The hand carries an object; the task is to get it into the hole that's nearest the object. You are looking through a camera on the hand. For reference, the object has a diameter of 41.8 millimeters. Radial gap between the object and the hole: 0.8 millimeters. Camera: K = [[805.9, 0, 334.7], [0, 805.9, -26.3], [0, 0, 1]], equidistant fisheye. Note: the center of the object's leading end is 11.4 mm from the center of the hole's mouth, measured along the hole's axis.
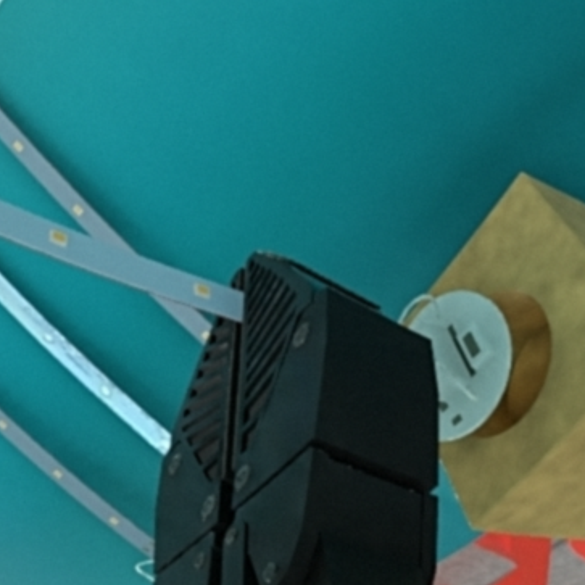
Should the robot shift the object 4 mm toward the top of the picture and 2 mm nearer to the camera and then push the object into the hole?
No. Tilt the object's back end 2° toward the top of the picture and 5° further from the camera, pivoting on its leading end. Then make that move, and push it straight in.
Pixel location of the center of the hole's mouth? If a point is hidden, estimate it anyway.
(492, 363)
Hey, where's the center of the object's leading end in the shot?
(452, 365)
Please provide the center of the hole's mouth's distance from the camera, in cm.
23.1 cm
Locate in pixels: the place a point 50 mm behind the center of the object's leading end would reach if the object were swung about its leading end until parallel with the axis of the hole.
(297, 314)
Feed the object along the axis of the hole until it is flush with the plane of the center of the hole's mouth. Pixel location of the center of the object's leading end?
(482, 374)
